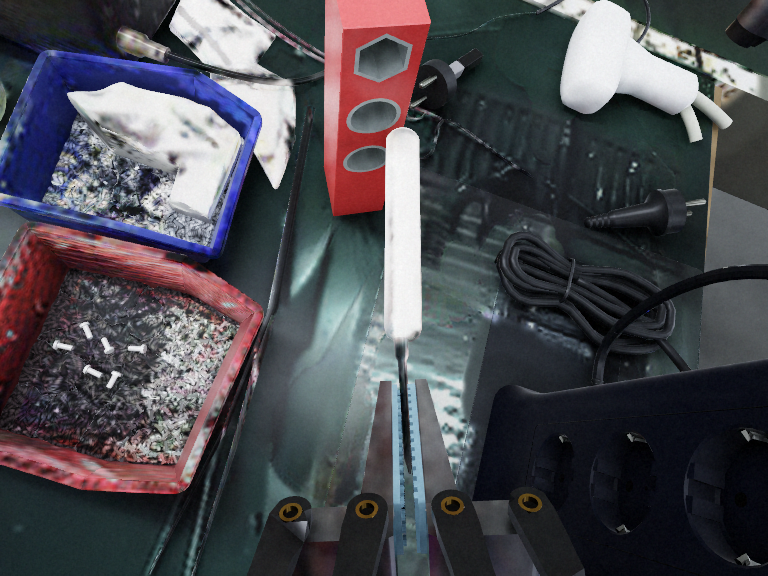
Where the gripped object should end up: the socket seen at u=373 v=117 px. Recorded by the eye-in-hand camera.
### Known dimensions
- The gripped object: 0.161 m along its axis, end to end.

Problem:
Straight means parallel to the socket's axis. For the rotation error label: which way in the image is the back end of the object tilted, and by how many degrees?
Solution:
Left, 11.0°
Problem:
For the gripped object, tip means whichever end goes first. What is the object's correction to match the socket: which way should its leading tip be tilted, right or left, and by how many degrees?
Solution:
Left, 11.0 degrees
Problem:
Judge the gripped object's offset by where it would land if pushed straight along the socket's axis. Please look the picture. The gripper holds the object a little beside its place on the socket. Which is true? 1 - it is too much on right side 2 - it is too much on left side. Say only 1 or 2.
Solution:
1
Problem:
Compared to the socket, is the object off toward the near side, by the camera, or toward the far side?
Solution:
Toward the far side, 16 mm.
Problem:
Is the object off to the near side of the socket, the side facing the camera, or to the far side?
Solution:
far
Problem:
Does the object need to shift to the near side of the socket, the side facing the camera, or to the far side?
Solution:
near
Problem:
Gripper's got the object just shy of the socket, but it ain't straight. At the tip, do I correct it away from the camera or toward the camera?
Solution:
Toward
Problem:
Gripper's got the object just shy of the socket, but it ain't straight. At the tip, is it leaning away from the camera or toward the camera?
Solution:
Away
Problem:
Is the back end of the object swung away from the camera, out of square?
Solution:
No
